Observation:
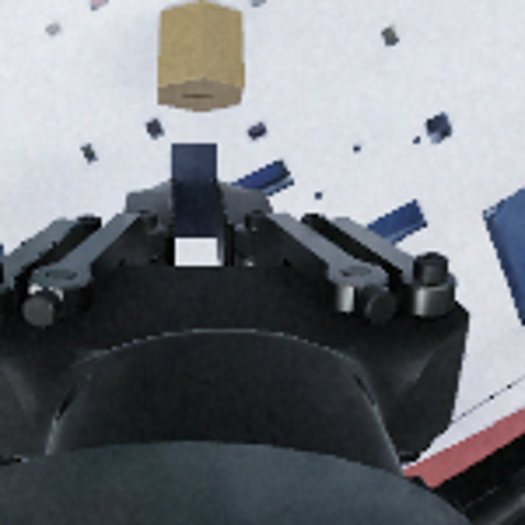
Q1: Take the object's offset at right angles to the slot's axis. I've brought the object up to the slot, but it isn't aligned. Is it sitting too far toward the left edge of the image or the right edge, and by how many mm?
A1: The left edge, 2.0 mm
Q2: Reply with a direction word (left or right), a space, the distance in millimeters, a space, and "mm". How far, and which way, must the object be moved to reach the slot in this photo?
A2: right 2.0 mm
